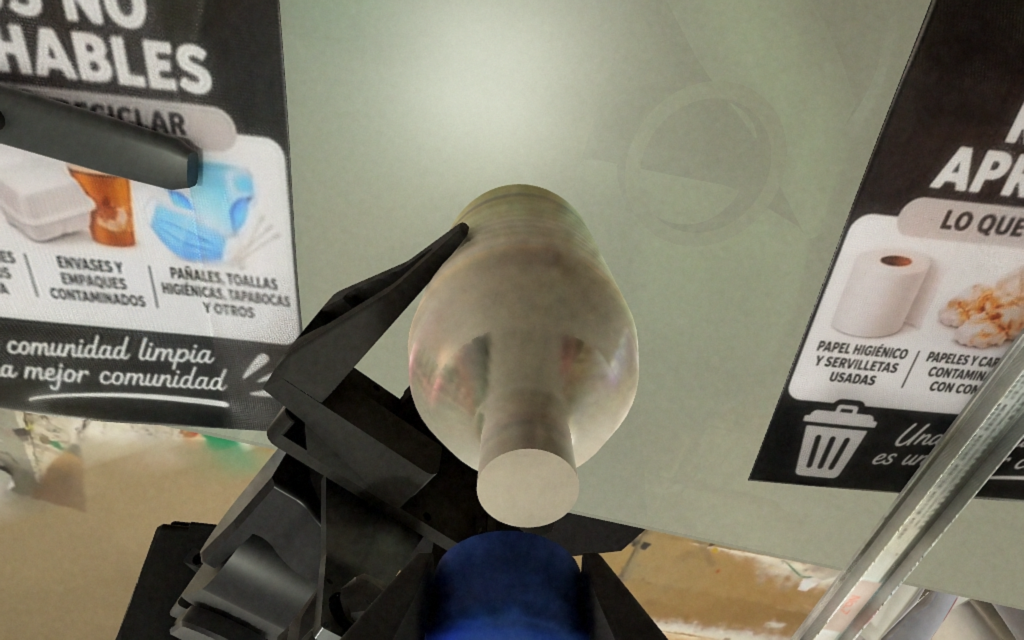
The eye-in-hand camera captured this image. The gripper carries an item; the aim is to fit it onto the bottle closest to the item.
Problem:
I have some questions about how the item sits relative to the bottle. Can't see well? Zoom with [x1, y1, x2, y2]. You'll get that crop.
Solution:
[340, 350, 620, 630]
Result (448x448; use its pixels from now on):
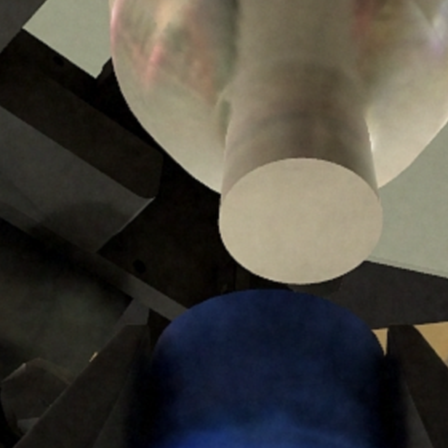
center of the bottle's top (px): (300, 223)
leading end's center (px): (268, 371)
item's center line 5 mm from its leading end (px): (268, 410)
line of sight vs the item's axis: 54°
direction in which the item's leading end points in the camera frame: [0.00, -0.45, 0.89]
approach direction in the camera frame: [0.00, -0.42, 0.91]
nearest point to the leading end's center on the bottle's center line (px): (306, 371)
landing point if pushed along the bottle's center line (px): (270, 224)
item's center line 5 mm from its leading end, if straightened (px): (268, 409)

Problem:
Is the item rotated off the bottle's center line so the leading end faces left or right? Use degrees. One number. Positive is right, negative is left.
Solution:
0

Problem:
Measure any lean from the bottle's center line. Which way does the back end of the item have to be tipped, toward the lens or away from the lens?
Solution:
Toward the lens

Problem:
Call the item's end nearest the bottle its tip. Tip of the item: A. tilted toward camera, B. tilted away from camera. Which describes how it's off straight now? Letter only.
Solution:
A
